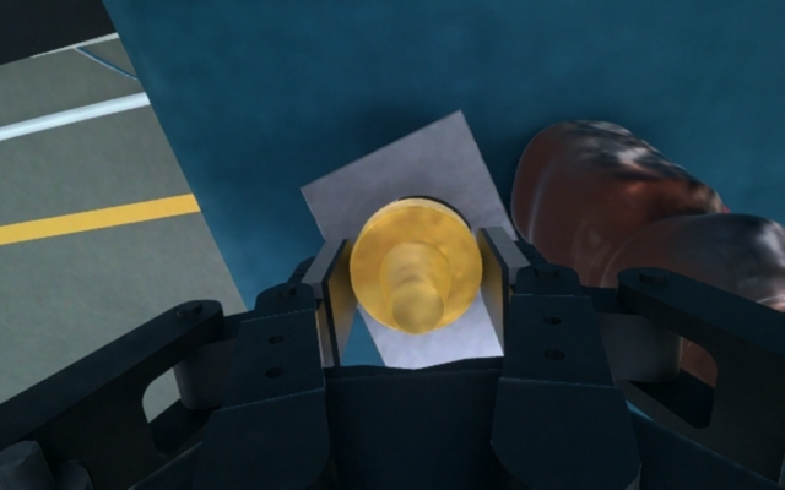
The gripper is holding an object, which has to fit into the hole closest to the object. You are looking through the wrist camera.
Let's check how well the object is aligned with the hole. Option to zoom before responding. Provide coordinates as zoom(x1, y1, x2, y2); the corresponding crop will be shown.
zoom(300, 150, 530, 380)
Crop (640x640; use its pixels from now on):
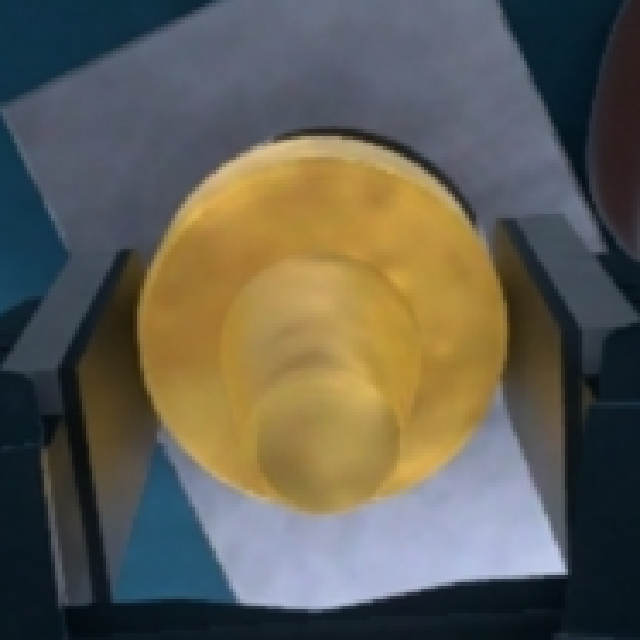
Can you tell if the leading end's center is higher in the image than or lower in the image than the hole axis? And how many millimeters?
0.1 mm higher
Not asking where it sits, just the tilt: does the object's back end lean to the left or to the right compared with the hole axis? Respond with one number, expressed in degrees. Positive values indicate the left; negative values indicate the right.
-4
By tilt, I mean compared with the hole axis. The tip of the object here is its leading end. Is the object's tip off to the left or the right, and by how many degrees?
The left, 4°
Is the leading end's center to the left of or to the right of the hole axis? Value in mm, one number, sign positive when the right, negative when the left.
-0.6
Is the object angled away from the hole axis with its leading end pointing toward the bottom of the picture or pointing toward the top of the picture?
up
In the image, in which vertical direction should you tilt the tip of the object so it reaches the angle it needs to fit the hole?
Down
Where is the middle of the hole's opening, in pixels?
[329, 289]
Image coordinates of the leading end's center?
[320, 298]
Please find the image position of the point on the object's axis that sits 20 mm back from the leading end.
[320, 352]
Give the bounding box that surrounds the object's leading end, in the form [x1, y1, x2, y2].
[156, 135, 486, 451]
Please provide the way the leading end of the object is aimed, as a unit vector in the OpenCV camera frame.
[0.04, -0.25, 0.97]
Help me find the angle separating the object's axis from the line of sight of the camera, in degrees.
16
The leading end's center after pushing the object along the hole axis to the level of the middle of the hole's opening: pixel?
[324, 288]
